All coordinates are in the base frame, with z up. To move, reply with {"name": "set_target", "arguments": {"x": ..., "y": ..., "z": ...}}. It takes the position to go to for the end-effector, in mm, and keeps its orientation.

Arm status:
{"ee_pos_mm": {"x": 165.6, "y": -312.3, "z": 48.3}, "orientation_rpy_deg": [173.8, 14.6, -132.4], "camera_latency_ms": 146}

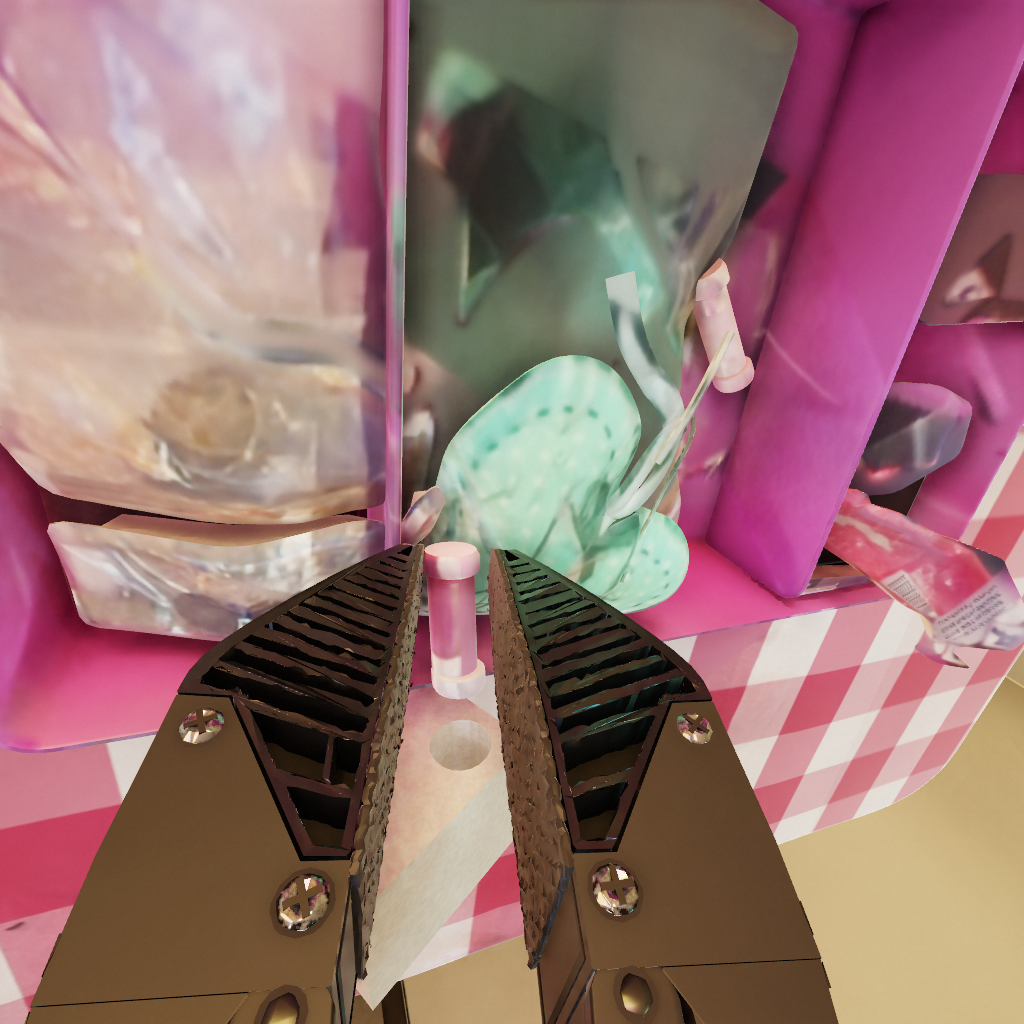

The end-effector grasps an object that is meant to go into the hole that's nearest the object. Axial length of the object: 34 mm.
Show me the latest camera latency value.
146 ms
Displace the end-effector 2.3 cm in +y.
{"name": "set_target", "arguments": {"x": 165.6, "y": -289.3, "z": 48.3}}
